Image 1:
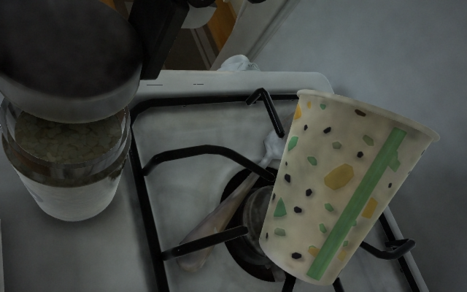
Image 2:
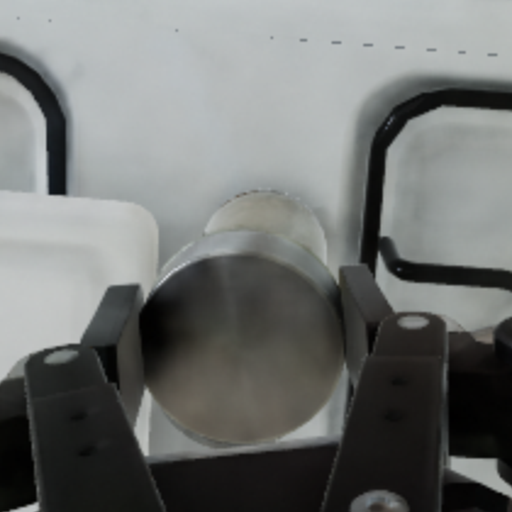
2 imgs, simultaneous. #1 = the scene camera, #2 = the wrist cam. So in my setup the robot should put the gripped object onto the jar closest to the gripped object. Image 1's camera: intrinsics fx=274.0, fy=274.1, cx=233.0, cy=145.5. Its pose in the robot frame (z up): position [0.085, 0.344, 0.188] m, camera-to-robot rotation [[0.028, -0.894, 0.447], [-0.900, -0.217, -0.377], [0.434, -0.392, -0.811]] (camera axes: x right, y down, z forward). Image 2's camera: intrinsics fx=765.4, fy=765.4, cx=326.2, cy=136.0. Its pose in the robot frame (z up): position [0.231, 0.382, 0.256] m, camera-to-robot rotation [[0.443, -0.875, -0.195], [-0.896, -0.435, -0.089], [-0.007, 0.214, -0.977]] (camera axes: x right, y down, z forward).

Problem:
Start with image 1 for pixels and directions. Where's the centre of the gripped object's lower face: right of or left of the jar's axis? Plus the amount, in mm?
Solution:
1.7 mm right
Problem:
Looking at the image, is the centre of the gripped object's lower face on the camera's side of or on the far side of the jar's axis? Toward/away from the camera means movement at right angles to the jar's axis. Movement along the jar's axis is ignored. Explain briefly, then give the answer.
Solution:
Image 1: leading end at (72, 67), jar at (70, 115)
Image 2: leading end at (247, 321), jar at (233, 379)
Let g be the gap along the axis, d the offset away from image 1's camera, and s the offset to the right in image 1
s ≈ 1.7 mm
In image 1 it looks 16.9 mm out along the axis: 0.48 g + 0.88 d - 0.01 s = 16.9
In image 2 it looks -12.9 mm out along the axis: 0.51 g - 0.86 d - 0.08 s = -12.9
Solving: g = 3.8 mm, d = 17.1 mm
So: Far side
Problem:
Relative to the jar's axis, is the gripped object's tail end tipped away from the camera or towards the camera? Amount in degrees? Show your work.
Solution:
If it were straight, the gripped object would be seen about 37° from end-on
It's seen about 38° from end-on
Its tail end leans 38 - 37 = 1° away from the camera, so its leading end points towards the camera
So: 1° away
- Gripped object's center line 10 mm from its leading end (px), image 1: (70, 47)
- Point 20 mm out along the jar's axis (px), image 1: (67, 81)
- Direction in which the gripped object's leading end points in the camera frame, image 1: [-0.42, 0.40, 0.81]
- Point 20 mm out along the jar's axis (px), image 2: (221, 429)
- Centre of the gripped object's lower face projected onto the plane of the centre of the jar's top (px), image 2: (248, 314)
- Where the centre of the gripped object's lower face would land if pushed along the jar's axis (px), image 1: (73, 73)
